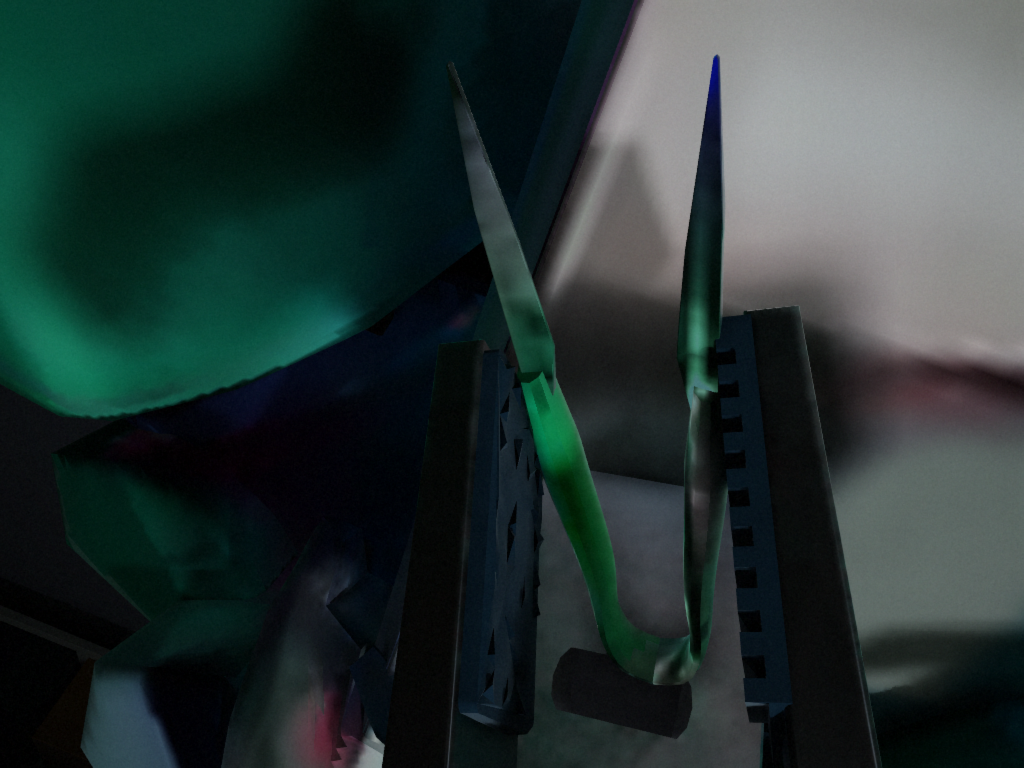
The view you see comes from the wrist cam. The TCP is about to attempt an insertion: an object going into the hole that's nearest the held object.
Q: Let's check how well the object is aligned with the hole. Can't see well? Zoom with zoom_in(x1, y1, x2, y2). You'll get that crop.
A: zoom_in(410, 288, 890, 768)
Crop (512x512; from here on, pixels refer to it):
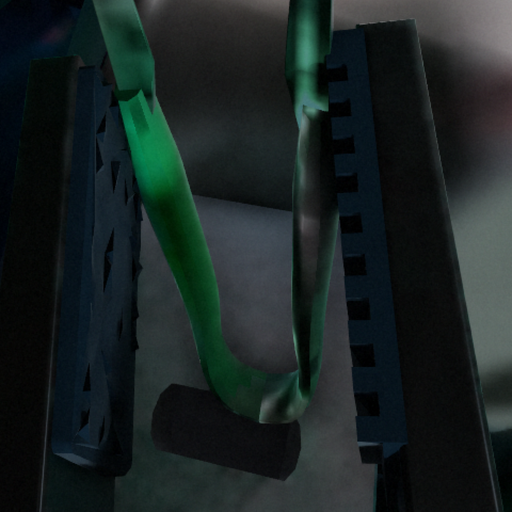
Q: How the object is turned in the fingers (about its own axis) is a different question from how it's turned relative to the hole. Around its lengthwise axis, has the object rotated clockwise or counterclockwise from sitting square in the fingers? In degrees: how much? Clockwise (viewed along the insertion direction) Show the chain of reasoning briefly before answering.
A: Across its leading end, its midline runs from [242, 397] to [289, 405]
Square in the fingers, that would run from [241, 400] to [289, 402]
So it's rolled about 9° clockwise
Answer: Clockwise, 9 deg
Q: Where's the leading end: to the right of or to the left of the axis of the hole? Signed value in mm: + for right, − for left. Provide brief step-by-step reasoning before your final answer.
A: Leading end at [265, 401], hole at [225, 429]
Gap along the axis ≈ 1.9 mm
Pushed straight in, it lands at [264, 406]
Its miss has a component of 36.2 px right
Scale that way ≈ 5.8 px/mm
Offset = 36.2 / 5.8 = 6.2 mm
Answer: +6.2
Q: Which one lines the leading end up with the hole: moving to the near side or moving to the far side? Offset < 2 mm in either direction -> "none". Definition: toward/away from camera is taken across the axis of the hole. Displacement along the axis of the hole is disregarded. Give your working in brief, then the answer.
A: Leading end at [265, 401], hole at [225, 429]
Gap along the axis ≈ 1.9 mm
Pushed straight in, it lands at [264, 406]
Its miss has a component of 30.2 px to the far side
Scale that way ≈ 5.35 px/mm
Offset = 30.2 / 5.35 = 5.6 mm
Answer: Near side
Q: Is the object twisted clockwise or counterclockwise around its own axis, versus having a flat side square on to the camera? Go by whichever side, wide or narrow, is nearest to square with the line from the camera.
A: Clockwise
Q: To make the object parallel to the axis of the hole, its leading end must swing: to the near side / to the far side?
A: Near side
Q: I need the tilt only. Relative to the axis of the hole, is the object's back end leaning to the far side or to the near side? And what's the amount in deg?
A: Near side, 2 deg
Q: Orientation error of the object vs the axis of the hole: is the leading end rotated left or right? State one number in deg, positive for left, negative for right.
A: -8
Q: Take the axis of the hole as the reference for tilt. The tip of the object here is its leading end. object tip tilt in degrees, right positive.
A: 8
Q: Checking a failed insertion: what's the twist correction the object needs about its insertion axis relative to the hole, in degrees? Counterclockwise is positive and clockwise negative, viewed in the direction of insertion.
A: 2°
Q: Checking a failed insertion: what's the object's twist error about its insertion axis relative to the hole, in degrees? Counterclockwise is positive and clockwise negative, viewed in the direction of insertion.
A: -2°
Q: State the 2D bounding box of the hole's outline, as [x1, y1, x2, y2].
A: [151, 385, 301, 478]
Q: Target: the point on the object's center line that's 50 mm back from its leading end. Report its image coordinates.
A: [241, 226]
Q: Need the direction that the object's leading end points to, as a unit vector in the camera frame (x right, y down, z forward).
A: [0.19, 0.72, 0.67]
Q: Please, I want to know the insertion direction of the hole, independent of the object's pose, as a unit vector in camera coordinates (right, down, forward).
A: [0.05, 0.73, 0.68]
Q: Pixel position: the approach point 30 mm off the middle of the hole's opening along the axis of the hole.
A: [234, 336]
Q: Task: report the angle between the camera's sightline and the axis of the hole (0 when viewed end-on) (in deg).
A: 26 deg
